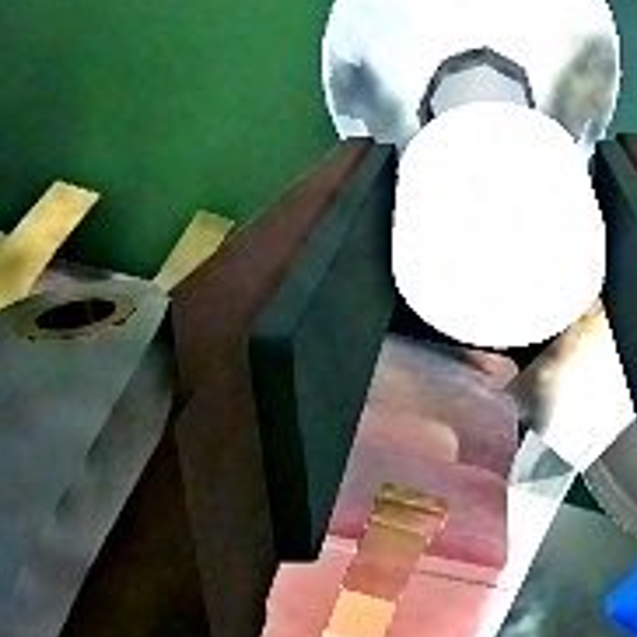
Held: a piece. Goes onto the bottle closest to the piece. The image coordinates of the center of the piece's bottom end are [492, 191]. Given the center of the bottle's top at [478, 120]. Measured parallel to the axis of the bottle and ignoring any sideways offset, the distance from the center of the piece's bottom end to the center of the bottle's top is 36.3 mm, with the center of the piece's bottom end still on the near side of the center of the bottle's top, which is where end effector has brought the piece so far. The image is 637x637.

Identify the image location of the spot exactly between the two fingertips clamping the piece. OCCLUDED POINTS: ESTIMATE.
[497, 210]

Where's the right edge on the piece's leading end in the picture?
[588, 190]

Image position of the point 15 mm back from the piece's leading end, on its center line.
[493, 249]

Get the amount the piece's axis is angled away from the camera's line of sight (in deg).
30°

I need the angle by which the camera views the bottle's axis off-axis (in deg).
12°

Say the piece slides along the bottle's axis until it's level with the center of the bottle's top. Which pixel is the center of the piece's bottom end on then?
[490, 133]

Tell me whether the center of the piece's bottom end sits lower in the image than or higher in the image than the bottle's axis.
Lower

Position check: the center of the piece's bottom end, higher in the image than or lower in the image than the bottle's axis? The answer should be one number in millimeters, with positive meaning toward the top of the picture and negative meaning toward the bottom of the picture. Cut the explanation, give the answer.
-2.7

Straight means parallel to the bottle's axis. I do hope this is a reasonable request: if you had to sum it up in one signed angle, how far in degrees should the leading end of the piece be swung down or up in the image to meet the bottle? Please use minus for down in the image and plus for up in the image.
-12°
